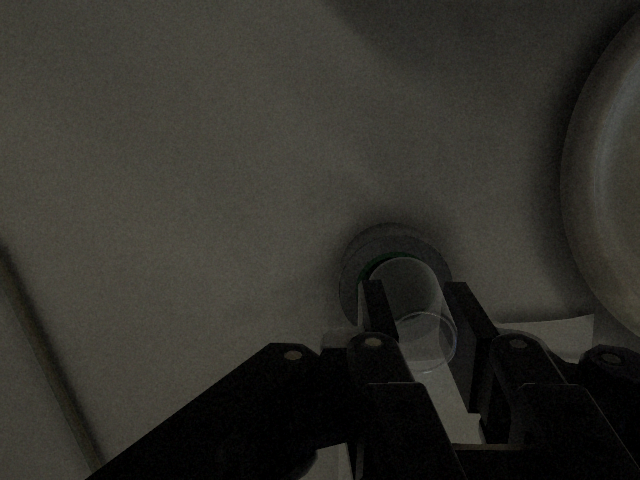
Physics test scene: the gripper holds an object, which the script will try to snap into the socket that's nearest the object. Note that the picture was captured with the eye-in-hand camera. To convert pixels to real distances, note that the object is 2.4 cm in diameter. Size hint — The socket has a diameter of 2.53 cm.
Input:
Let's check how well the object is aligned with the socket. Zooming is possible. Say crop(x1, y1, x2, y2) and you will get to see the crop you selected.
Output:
crop(290, 200, 460, 370)
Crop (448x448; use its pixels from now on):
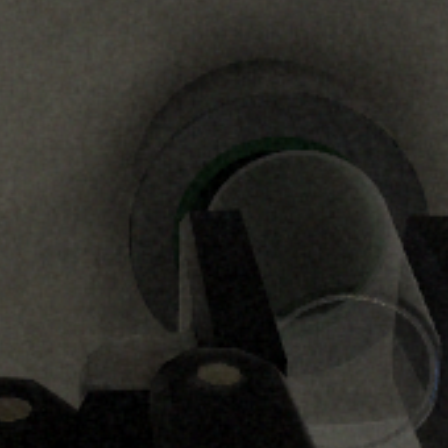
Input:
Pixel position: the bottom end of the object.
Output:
[295, 238]
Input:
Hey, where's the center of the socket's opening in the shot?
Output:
[278, 239]
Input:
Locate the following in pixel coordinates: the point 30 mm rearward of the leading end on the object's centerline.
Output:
[339, 357]
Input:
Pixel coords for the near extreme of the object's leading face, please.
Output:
[269, 154]
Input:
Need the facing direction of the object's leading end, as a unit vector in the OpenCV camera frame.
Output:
[-0.02, -0.34, 0.94]
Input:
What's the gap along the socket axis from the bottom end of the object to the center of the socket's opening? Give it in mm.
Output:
14.4 mm
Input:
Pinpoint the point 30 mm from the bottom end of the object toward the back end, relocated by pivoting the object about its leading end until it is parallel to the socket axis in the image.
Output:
[324, 324]
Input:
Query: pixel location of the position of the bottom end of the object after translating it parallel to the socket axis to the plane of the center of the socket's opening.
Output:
[284, 205]
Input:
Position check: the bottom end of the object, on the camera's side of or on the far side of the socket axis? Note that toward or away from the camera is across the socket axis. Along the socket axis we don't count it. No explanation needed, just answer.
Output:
camera's side
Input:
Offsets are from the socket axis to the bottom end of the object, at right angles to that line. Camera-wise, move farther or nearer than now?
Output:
Farther
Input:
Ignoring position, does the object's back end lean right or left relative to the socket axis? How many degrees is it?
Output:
right, 0.9°
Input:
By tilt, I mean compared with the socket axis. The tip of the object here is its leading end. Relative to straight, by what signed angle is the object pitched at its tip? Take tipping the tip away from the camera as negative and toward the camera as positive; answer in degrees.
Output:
+8.0°
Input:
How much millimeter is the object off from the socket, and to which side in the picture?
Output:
2.1 mm to the right
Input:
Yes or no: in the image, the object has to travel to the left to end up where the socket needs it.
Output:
Yes
